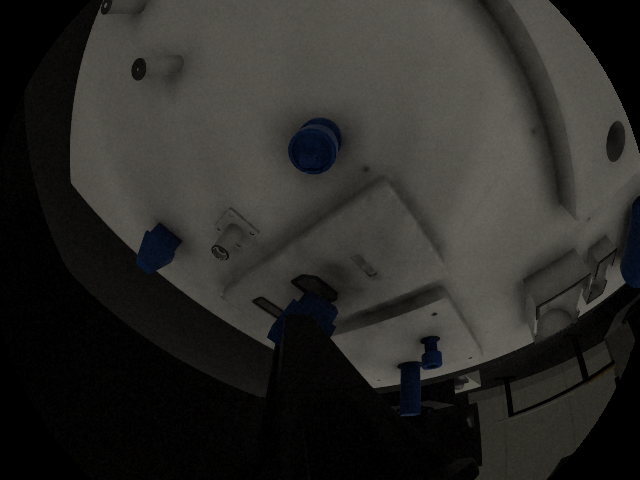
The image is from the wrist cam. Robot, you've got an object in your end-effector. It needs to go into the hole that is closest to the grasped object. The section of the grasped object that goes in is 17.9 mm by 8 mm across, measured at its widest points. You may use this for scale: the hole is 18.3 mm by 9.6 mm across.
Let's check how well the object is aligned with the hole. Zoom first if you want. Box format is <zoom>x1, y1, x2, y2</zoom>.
<zoom>280, 240, 380, 340</zoom>
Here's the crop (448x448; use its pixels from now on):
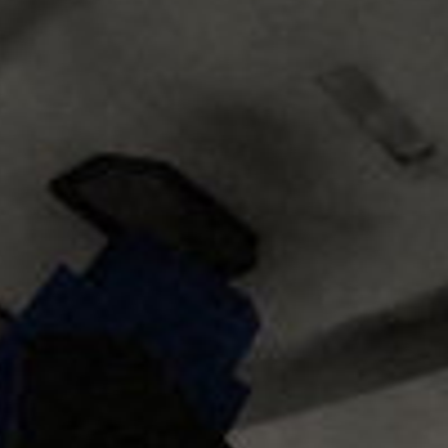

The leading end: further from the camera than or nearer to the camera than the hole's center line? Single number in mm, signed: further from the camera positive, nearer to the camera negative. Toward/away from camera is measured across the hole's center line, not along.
2.5

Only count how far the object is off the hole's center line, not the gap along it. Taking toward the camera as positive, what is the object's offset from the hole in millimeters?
-2.5 mm

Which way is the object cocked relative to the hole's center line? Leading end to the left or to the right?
Right

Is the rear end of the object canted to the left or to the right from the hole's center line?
Left

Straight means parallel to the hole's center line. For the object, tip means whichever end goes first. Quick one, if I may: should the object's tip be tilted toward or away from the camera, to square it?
Toward

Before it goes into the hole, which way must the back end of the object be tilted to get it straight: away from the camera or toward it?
The back end must be tilted 8° away from the camera.

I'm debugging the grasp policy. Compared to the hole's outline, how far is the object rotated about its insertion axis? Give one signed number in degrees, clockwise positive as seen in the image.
-25°

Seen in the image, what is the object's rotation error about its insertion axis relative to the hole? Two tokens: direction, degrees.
anticlockwise 25
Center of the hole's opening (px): (164, 223)
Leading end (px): (185, 284)
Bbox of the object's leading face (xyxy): [102, 228, 259, 347]
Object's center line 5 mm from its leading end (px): (163, 315)
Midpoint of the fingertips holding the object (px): (68, 384)
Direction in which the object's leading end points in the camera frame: [0.43, -0.45, 0.78]
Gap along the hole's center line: 5.3 mm
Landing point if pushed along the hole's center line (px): (193, 243)
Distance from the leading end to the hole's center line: 4.3 mm
